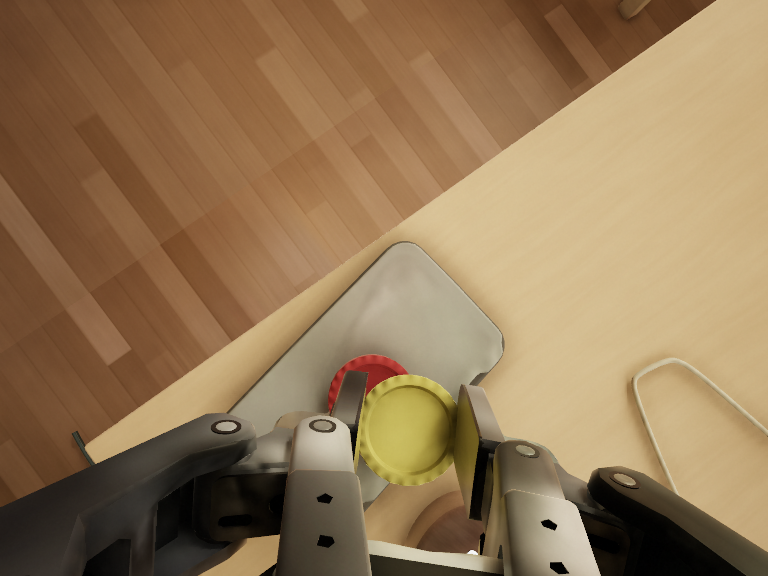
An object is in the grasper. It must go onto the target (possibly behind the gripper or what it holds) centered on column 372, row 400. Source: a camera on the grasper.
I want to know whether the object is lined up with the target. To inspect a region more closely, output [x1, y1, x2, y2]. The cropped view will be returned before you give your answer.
[250, 270, 520, 540]
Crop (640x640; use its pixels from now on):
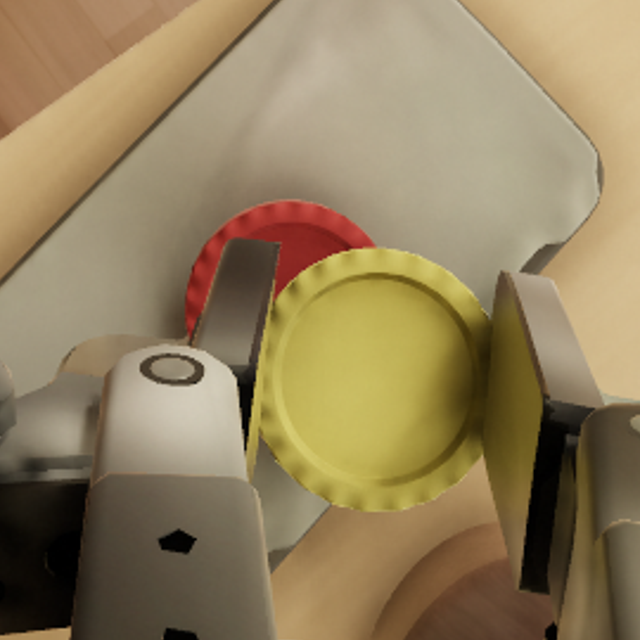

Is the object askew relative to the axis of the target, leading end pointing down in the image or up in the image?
down

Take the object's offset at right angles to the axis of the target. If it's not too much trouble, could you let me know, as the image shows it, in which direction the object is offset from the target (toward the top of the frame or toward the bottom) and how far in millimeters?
Toward the bottom of the frame, 4.5 mm

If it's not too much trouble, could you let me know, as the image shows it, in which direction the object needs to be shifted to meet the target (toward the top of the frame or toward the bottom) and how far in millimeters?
Toward the top of the frame, 4.5 mm
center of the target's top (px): (291, 308)
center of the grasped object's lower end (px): (374, 372)
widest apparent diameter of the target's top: 216 px
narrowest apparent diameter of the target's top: 208 px
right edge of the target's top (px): (396, 306)
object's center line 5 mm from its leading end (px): (376, 377)
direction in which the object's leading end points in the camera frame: [-0.01, 0.17, 0.99]

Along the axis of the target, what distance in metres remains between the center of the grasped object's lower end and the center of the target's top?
Can't tell exactly from nearly end-on: probably 0.0090 to 0.0280 m. A side view would help.
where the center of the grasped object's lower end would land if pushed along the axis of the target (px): (349, 337)
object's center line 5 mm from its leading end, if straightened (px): (380, 381)
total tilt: 7.6°
